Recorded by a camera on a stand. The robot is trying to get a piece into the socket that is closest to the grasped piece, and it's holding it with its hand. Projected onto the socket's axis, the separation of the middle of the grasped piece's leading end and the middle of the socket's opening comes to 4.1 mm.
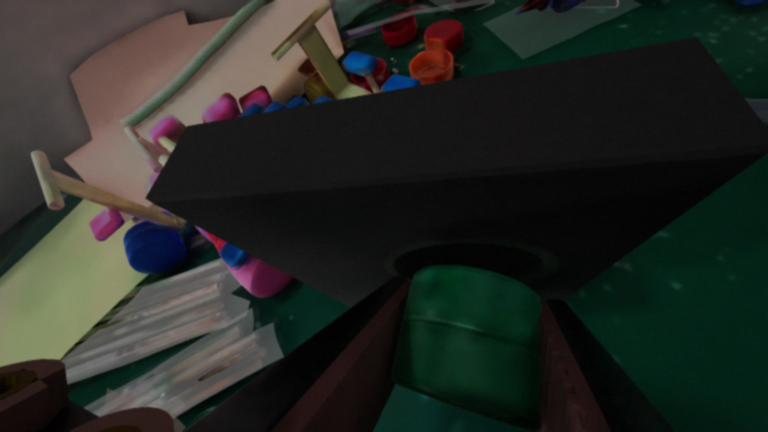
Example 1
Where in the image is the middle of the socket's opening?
(464, 270)
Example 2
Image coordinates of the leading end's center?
(472, 288)
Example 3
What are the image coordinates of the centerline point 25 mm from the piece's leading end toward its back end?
(457, 397)
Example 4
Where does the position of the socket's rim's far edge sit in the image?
(465, 287)
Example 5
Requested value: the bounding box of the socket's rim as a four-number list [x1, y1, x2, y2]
[393, 243, 545, 287]
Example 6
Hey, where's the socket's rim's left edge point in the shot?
(395, 270)
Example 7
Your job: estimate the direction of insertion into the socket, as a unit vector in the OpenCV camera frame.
[0.09, -0.88, 0.47]
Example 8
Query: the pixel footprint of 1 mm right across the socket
3.9
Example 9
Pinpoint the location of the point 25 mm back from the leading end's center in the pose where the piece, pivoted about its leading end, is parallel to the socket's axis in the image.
(479, 401)
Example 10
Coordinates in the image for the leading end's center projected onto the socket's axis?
(464, 285)
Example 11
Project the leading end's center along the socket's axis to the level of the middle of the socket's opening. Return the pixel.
(471, 273)
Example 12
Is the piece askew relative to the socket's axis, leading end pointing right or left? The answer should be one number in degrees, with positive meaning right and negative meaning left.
10.8
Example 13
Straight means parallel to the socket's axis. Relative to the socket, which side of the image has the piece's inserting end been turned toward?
Right
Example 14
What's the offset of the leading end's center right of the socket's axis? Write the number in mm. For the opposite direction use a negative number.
1.9
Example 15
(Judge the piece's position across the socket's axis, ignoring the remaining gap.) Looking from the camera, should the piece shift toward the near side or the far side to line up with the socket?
Near side
